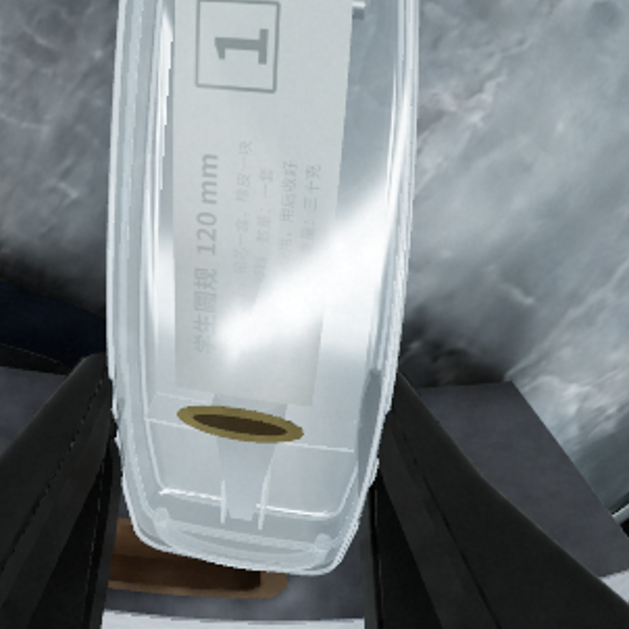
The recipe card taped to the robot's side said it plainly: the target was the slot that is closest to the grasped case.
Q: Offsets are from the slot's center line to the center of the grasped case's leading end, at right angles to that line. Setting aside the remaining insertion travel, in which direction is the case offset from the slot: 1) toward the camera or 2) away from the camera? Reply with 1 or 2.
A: 1
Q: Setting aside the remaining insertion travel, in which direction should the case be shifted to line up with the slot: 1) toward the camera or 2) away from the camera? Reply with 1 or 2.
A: 2
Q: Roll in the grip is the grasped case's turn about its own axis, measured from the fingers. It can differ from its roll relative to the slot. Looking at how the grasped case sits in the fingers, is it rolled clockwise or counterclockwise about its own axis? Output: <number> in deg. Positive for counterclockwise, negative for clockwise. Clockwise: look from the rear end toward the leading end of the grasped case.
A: -10
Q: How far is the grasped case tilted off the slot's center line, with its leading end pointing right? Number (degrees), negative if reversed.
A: 0
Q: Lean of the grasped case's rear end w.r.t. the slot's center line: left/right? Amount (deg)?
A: 0°
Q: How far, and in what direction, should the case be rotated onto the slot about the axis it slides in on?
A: 10 degrees counterclockwise
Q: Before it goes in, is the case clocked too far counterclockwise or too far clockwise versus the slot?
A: clockwise
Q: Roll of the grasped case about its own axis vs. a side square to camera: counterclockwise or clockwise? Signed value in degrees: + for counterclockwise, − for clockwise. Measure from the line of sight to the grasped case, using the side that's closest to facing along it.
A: -8
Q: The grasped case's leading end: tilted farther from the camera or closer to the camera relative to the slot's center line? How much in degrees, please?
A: Farther, 9°
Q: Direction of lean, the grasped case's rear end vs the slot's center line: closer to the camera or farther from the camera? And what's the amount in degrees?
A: Closer, 9°
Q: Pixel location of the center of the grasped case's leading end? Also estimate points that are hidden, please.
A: [238, 561]
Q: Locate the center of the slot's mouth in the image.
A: [170, 556]
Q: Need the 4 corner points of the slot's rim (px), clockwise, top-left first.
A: [88, 519], [263, 533], [264, 591], [69, 574]
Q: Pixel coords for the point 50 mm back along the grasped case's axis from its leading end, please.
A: [249, 396]
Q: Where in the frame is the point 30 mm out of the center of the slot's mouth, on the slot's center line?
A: [166, 453]
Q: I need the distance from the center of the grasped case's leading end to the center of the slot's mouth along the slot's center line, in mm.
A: 0.5 mm
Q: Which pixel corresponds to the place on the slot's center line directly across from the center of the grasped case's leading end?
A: [170, 555]
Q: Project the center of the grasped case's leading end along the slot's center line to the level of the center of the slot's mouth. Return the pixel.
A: [238, 563]
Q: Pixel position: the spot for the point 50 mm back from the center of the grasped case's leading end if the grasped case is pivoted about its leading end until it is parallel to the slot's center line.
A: [248, 369]
